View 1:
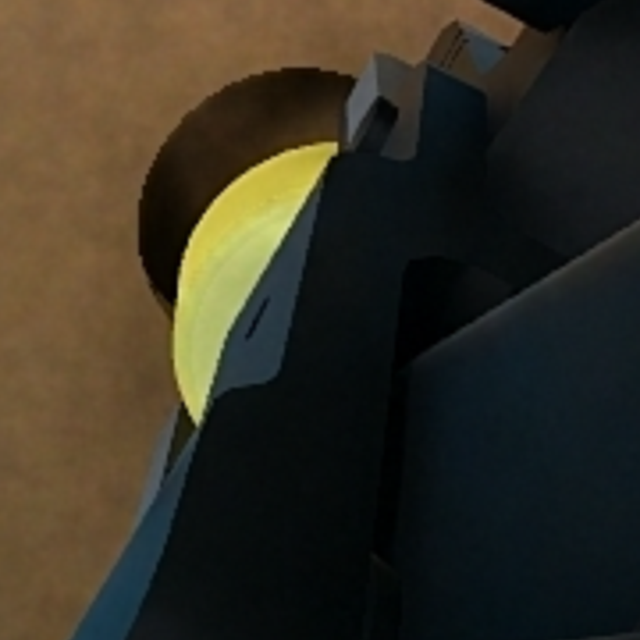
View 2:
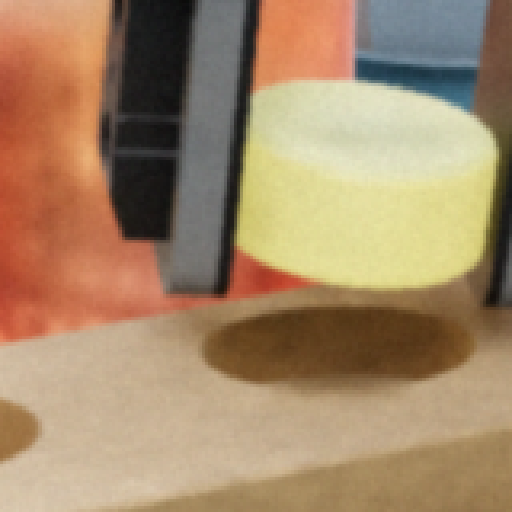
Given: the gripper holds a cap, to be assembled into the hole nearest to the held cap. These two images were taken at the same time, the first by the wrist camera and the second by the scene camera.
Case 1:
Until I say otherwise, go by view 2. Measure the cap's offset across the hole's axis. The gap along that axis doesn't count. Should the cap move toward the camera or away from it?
toward

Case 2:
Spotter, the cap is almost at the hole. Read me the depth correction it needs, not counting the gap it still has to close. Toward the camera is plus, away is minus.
+3.7 mm

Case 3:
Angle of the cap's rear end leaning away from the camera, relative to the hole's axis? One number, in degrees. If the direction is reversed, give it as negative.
-5

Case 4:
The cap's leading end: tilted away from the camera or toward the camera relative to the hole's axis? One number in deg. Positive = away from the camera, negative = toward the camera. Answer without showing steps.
5

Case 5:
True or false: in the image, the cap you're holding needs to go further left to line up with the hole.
True

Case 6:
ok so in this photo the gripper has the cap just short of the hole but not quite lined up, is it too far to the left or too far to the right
too far to the right
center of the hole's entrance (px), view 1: (295, 223)
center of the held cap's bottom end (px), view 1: (340, 292)
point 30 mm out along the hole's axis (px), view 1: (365, 324)
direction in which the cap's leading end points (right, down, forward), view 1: [-0.02, -0.25, 0.97]
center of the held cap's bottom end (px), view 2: (350, 240)
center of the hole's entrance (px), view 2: (338, 347)
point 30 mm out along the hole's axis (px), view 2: (332, 83)
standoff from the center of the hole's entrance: 11.1 mm
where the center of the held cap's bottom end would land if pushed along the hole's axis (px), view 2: (352, 336)
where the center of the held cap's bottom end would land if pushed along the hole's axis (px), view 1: (316, 256)

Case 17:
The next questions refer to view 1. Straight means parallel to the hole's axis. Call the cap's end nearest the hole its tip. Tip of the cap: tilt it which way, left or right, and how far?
9° to the left

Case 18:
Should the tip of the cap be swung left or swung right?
It should be swung left.
